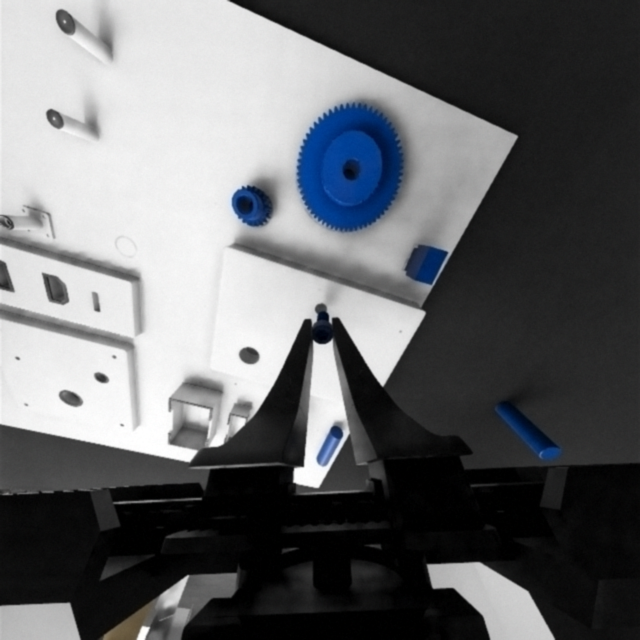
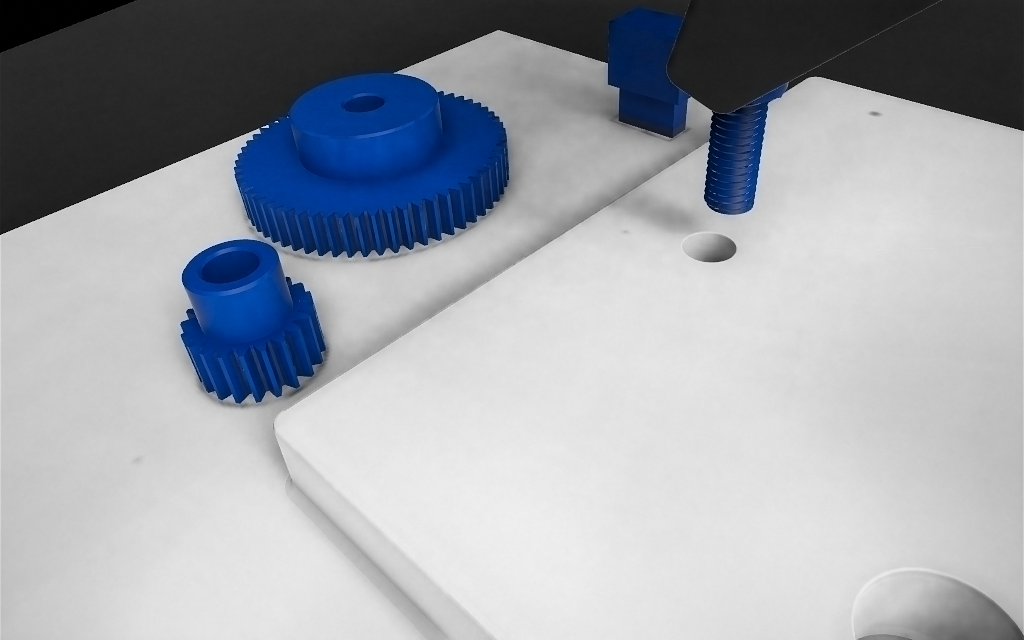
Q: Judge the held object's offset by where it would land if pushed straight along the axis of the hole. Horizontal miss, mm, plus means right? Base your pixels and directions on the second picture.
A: 2.3 mm

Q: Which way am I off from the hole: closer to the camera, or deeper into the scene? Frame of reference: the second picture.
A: Deeper into the scene.

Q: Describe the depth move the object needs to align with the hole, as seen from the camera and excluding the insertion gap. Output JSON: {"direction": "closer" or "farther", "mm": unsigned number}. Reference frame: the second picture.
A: {"direction": "closer", "mm": 1.1}
